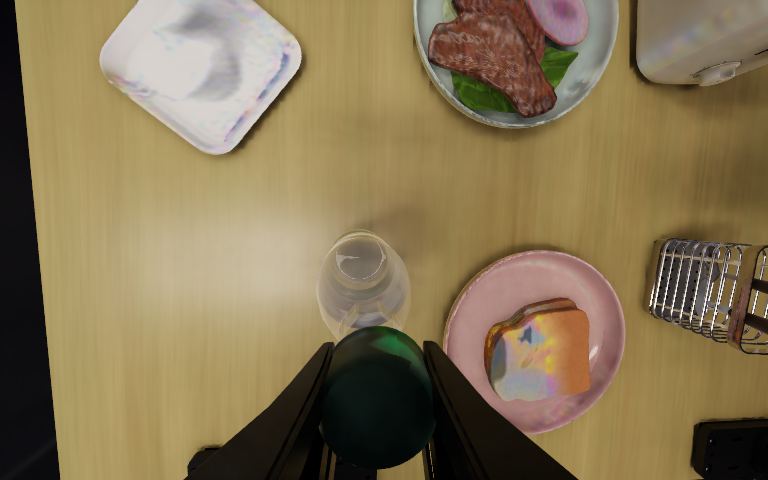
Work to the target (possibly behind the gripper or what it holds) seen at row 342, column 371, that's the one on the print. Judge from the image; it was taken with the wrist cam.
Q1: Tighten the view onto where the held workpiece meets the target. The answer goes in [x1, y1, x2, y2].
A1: [270, 260, 470, 460]
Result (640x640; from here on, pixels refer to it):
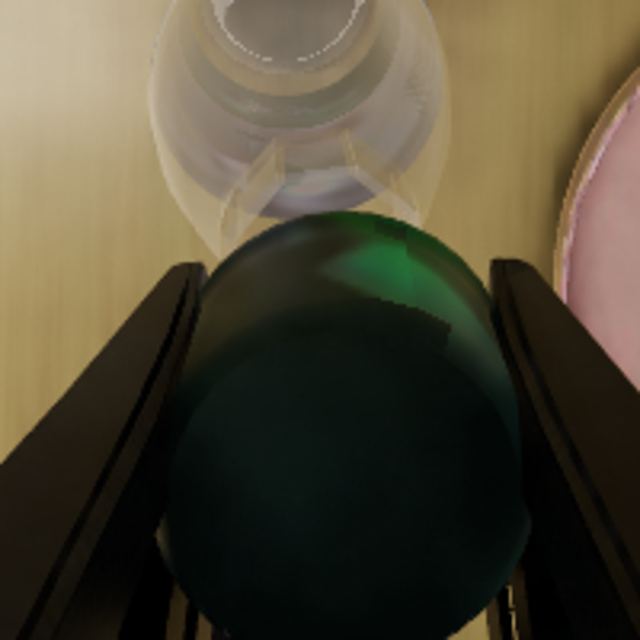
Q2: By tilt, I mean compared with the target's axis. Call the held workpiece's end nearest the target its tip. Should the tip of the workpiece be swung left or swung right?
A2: It should be swung left.
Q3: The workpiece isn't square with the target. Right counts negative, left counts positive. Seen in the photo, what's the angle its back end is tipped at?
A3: 3.5°
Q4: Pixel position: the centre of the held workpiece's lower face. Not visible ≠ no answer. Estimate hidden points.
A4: (342, 374)
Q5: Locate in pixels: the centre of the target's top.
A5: (325, 262)
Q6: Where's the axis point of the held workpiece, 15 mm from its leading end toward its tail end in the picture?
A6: (345, 473)
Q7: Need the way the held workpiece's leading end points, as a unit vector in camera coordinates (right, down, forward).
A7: [-0.04, -0.07, 1.00]
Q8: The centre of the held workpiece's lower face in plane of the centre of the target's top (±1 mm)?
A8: no
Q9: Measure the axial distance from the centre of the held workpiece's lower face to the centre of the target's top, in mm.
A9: 24.7 mm
